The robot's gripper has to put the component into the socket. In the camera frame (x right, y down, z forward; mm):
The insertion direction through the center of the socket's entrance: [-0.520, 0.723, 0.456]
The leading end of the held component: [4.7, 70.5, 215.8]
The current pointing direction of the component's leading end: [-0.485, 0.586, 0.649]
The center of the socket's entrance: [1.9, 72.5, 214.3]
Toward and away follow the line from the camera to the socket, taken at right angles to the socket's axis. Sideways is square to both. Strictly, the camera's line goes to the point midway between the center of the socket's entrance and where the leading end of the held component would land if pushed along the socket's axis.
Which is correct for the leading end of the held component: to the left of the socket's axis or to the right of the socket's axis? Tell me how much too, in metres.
right, 0.0004 m

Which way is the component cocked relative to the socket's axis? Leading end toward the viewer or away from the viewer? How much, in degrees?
away, 12.2°

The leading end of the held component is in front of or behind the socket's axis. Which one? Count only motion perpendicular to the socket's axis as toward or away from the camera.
behind
